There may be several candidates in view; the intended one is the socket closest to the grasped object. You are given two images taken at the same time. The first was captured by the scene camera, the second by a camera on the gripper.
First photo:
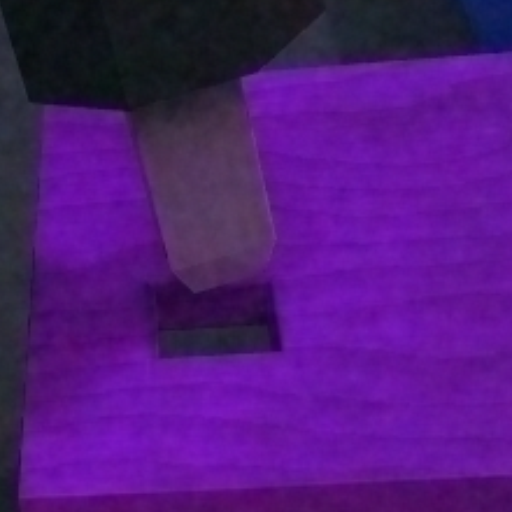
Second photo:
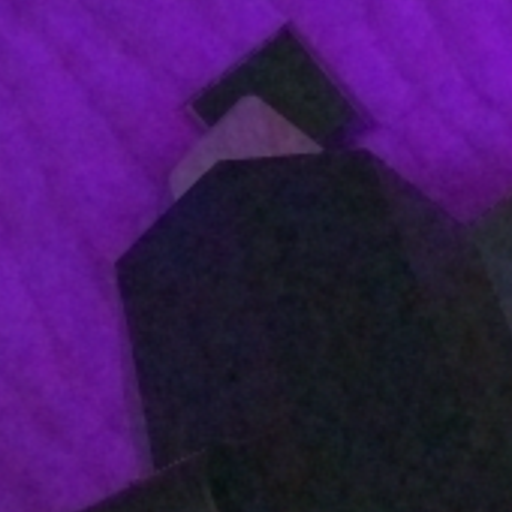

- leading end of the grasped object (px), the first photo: [221, 267]
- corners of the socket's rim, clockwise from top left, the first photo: [152, 282], [270, 275], [280, 347], [154, 354]
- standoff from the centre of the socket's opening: 4 mm
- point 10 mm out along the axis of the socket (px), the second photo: [289, 161]
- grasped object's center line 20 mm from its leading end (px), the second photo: [285, 276]
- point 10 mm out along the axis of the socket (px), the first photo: [211, 226]
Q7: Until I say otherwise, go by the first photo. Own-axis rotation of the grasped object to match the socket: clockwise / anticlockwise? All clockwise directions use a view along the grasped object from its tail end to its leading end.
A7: clockwise
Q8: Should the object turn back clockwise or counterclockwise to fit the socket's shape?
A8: clockwise
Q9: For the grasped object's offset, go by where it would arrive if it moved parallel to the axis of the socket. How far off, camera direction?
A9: 3 mm too far from the camera.
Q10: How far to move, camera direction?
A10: 3 mm toward the camera.
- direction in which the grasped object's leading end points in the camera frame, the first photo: [0.28, 0.79, 0.54]
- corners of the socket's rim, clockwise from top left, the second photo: [177, 112], [289, 25], [374, 130], [264, 214]
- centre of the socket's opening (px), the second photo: [276, 121]
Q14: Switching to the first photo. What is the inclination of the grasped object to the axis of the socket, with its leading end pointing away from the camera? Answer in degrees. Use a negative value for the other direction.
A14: -3.7
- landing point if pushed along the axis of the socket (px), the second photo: [243, 132]
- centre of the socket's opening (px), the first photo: [214, 313]
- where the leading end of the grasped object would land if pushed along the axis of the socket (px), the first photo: [222, 296]
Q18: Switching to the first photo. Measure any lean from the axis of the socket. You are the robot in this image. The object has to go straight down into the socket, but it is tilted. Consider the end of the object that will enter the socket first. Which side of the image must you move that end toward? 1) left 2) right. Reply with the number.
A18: 1
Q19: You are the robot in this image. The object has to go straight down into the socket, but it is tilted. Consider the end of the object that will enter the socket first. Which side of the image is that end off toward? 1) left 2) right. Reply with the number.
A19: 2
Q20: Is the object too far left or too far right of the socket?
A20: right
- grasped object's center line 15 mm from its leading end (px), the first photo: [188, 129]
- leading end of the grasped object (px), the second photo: [247, 146]
